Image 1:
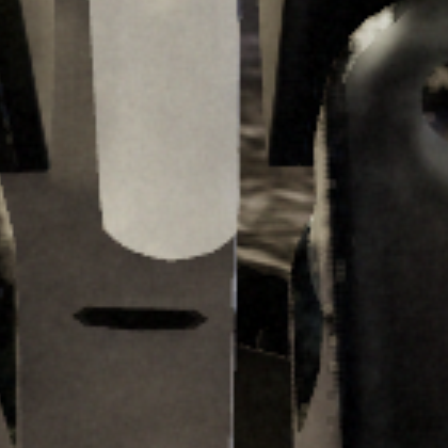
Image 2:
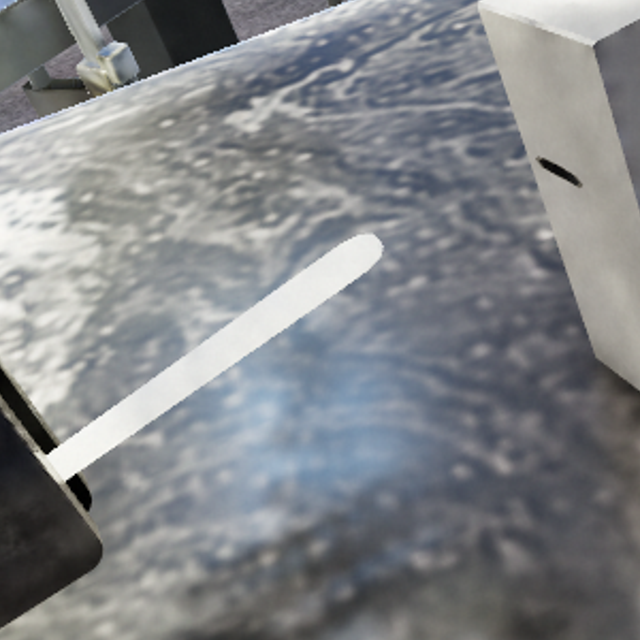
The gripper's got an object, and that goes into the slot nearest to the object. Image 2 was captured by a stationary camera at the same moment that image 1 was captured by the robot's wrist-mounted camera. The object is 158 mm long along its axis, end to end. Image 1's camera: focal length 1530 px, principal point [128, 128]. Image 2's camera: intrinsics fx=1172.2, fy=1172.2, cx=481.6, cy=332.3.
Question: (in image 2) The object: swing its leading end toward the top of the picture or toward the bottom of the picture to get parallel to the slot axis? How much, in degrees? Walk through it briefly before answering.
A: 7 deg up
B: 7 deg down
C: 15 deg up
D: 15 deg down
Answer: Leading end at [377, 239]
50 mm back along its center line: [116, 428]
If it were straight, that would be at [91, 395]
The difference has a component of 40.8 px toward the bottom of the picture
At about 6.6 px/mm, that's 40.8 / 6.6 = 6.2 mm
Its tail end leans asin(6.2 / 50) = 7° that way, so its leading end points toward the top of the picture
Final answer: B
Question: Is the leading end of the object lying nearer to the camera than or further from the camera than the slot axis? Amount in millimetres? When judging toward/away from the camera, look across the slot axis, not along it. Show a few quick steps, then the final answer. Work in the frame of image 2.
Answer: Image 2: leading end at [377, 239], slot at [558, 170]
Image 1: leading end at [172, 253], slot at [139, 319]
Let g be the gap along the axis, d the offset away from image 2's camera, and s the offset downward in image 2
s ≈ -4.4 mm
In image 2 it looks 30.6 mm out along the axis: 0.94 g + 0.35 d = 30.6
In image 1 it looks 4.3 mm across the axis (right is positive): 0.97 d - 0.25 s = 4.3
Solving: g = 31.3 mm, d = 3.3 mm
Final answer: 3.3 mm further
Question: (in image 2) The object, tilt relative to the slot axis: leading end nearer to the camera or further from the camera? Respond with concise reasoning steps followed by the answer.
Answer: If it were straight, the object would be seen about 79° from end-on
It's seen about 82° from end-on
Its tail end leans 82 - 79 = 3° further from the camera, so its leading end points nearer to the camera
Final answer: Nearer
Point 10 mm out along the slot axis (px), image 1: [134, 294]
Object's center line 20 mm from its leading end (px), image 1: [163, 149]
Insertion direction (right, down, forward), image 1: [0.06, 0.40, 0.92]
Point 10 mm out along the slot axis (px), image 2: [507, 198]
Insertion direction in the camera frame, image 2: [0.84, -0.49, 0.23]
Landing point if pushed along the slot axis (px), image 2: [539, 150]
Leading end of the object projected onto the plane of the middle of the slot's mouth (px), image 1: [181, 340]
